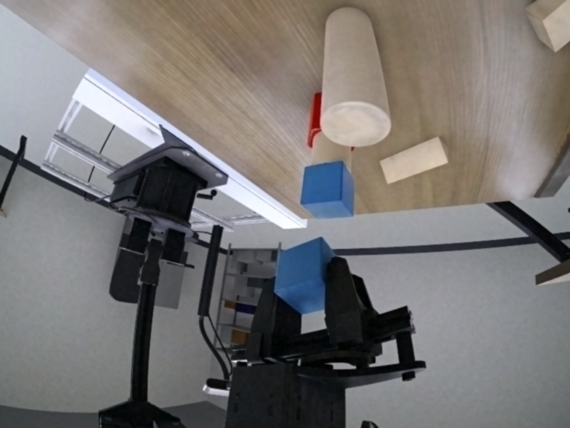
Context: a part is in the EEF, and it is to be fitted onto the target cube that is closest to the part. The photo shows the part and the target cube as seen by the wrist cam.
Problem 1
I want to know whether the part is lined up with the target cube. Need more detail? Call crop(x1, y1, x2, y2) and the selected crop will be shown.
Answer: crop(210, 150, 380, 320)
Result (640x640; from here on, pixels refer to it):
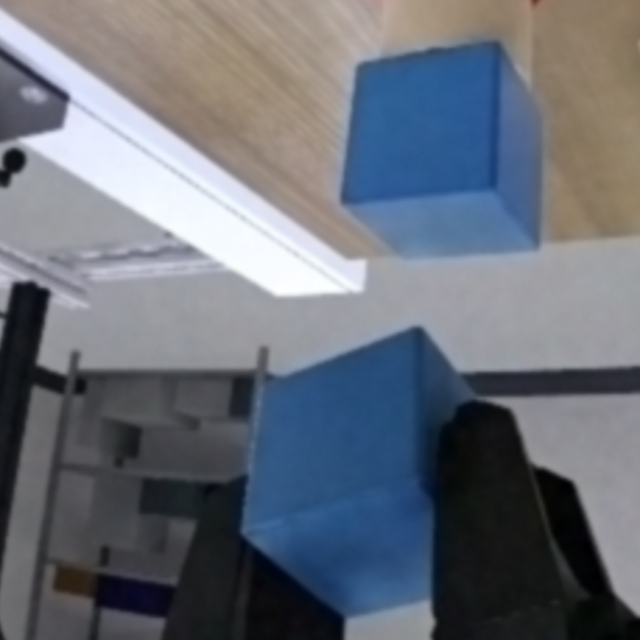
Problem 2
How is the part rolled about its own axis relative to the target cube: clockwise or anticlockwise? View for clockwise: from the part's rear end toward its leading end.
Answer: Anticlockwise
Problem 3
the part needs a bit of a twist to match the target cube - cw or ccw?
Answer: cw
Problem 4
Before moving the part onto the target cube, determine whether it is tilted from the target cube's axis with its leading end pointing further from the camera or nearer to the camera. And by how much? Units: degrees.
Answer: Further, 29 degrees
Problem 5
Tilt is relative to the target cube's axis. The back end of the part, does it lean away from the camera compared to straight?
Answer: No
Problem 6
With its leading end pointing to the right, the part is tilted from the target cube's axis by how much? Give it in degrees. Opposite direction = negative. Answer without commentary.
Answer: -4
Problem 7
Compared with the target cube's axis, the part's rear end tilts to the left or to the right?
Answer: Right
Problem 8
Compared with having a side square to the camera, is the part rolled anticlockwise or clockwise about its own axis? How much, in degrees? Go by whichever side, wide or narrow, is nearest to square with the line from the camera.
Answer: Anticlockwise, 30 degrees
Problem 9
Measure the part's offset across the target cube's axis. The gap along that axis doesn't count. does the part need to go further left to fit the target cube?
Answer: no
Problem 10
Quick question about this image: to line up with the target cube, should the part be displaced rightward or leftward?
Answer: It should be displaced rightward.
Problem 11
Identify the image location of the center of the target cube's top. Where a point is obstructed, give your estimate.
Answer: (444, 229)
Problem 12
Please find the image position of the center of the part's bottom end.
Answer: (384, 408)
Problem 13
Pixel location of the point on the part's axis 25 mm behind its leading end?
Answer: (381, 539)
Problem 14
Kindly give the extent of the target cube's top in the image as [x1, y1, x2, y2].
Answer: [336, 189, 542, 261]
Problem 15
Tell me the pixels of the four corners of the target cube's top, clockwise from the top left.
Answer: (336, 204), (495, 189), (542, 252), (401, 261)
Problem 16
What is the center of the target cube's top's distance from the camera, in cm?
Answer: 17.2 cm
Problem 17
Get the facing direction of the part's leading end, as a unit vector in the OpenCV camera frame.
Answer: [0.08, -0.65, 0.76]
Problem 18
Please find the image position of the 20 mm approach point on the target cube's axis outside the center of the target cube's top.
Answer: (436, 339)
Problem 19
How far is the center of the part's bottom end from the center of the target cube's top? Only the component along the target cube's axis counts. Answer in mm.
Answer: 33 mm
